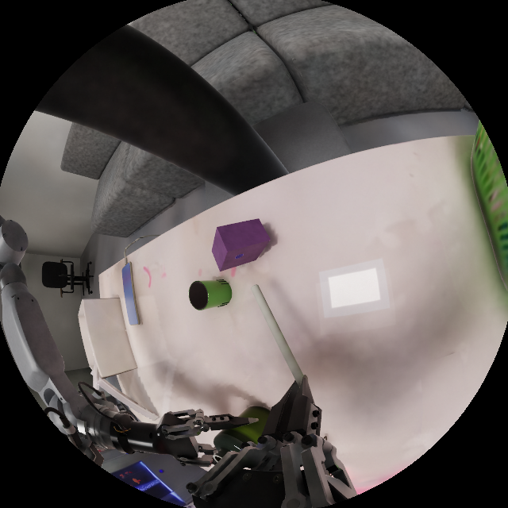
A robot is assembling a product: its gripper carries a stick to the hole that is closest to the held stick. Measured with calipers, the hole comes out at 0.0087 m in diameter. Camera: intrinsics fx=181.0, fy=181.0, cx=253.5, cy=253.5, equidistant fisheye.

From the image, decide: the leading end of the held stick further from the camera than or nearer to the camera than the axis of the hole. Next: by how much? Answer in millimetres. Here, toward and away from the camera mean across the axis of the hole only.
Can't tell exactly from this view: probably between 11.0 mm nearer and 1.0 mm further. A closer look or another angle would help.

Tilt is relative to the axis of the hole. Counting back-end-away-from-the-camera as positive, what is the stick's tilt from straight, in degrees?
-11 degrees

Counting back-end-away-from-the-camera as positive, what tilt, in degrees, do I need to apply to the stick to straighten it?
11 degrees
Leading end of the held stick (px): [254, 286]
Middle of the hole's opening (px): [239, 256]
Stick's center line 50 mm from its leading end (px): [277, 334]
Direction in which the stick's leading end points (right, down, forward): [-0.40, -0.77, 0.49]
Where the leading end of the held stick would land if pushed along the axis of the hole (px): [239, 255]
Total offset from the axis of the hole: 1.8 mm
